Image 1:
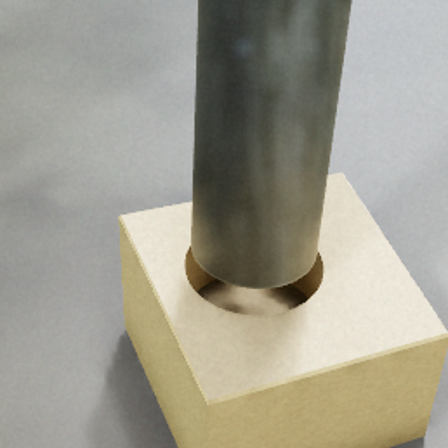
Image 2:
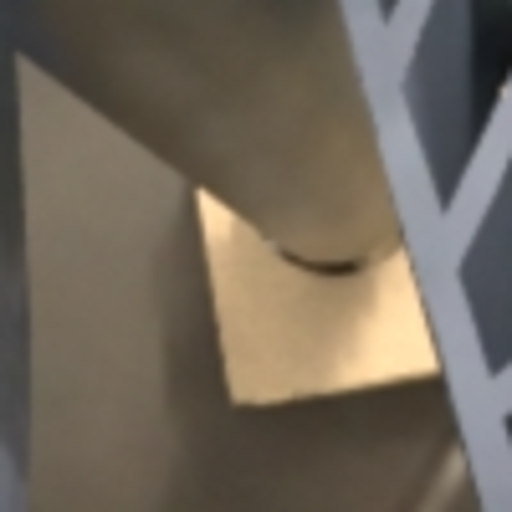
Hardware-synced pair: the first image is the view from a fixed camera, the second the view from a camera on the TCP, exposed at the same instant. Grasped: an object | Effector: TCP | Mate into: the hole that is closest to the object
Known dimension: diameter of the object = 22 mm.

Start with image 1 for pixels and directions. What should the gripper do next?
It's lined up and straight, so slide it straight in.
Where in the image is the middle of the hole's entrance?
(255, 265)
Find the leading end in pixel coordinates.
(254, 247)
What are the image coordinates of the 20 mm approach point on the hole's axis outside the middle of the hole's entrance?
(260, 181)
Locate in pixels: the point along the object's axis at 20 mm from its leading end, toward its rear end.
(262, 157)
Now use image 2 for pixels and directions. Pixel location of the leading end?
(329, 179)
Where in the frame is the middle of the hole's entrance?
(336, 183)
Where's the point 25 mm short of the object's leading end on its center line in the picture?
(307, 151)
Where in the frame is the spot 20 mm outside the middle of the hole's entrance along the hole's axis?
(316, 166)
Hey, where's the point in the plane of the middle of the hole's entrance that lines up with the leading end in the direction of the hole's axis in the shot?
(334, 182)
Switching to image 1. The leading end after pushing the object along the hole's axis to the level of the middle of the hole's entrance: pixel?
(253, 265)
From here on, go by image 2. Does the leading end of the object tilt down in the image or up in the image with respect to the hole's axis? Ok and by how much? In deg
1° down
